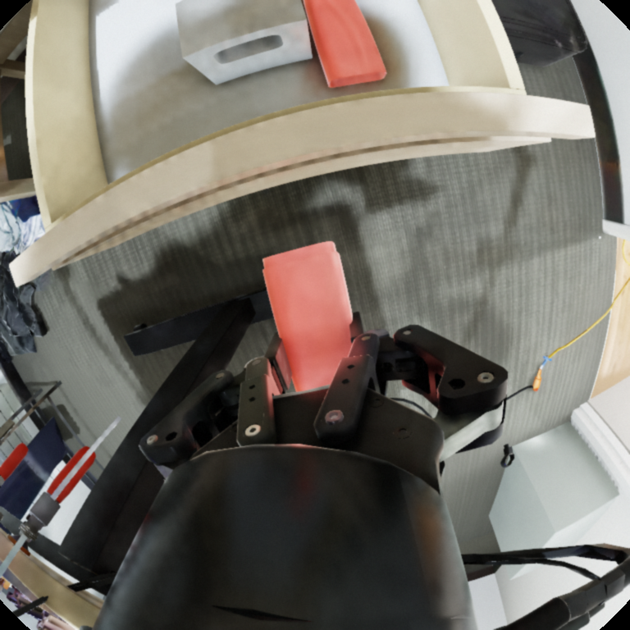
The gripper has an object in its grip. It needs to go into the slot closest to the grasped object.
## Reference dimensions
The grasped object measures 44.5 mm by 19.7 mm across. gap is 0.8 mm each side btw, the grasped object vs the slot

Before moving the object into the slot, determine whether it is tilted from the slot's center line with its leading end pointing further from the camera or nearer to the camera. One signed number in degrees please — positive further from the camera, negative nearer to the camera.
18

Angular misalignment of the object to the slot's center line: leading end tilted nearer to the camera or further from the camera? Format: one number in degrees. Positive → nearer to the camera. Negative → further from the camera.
-18

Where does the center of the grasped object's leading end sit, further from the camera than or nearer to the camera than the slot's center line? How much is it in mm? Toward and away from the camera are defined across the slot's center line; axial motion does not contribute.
25 mm nearer

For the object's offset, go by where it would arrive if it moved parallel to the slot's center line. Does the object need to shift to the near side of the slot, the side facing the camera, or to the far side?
far

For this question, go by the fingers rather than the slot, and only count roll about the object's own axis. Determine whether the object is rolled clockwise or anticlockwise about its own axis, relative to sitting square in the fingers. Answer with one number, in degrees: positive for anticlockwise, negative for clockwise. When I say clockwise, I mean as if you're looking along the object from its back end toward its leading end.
6

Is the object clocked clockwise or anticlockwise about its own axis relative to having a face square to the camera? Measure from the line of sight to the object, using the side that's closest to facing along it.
anticlockwise

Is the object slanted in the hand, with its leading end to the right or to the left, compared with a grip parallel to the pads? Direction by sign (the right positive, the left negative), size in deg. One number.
2

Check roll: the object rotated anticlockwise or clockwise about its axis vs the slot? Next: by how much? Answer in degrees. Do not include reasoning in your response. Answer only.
7° anticlockwise
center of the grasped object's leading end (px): (298, 250)
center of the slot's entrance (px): (248, 49)
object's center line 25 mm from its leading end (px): (307, 293)
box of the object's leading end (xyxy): [263, 240, 334, 260]
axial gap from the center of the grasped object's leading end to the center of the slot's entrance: 144 mm
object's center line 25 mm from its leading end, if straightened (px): (307, 291)
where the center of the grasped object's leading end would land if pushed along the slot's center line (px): (247, 30)
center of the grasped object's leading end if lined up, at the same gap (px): (293, 245)
